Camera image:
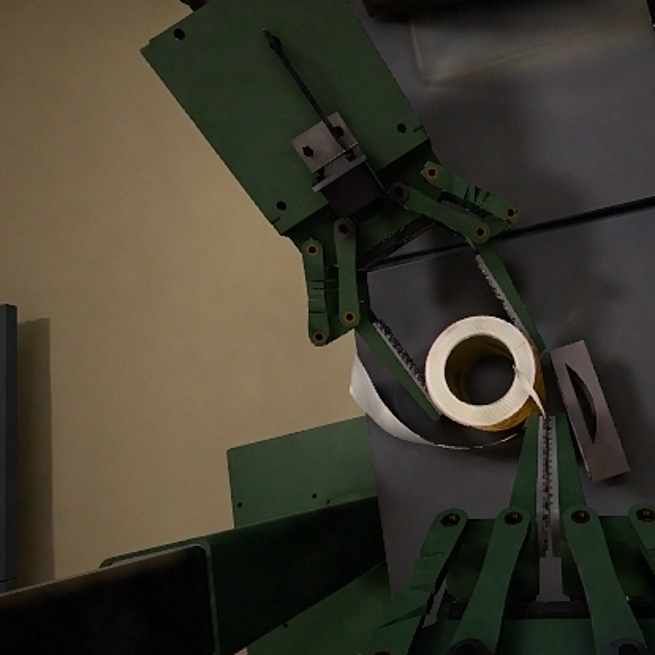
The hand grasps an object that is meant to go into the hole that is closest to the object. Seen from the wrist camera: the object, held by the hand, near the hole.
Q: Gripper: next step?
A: Swing the object's back end 2° down in the image, pivoting on its lower end. Shift the object 26.1 mm right and 15.8 mm up in the image. Then slide it straight in.
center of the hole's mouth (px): (585, 401)
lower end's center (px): (541, 425)
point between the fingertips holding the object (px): (548, 436)
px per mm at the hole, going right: 1.7

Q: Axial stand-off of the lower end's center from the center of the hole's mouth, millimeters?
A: Hard to tell from nearly end-on: about 2 to 29 mm. A look from the side would settle it.
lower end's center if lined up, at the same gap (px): (587, 397)
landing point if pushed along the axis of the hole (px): (543, 427)
